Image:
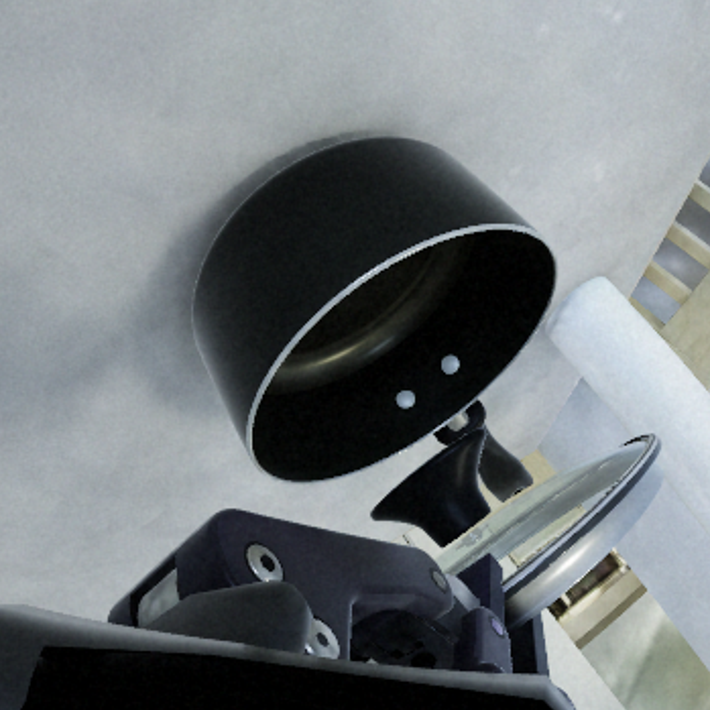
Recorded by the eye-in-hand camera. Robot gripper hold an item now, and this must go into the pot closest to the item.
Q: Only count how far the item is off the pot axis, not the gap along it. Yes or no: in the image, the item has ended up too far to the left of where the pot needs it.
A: Yes

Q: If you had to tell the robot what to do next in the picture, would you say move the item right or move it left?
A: I'd say move it right.

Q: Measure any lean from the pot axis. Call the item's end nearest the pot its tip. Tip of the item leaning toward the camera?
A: Yes

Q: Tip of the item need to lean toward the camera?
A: No
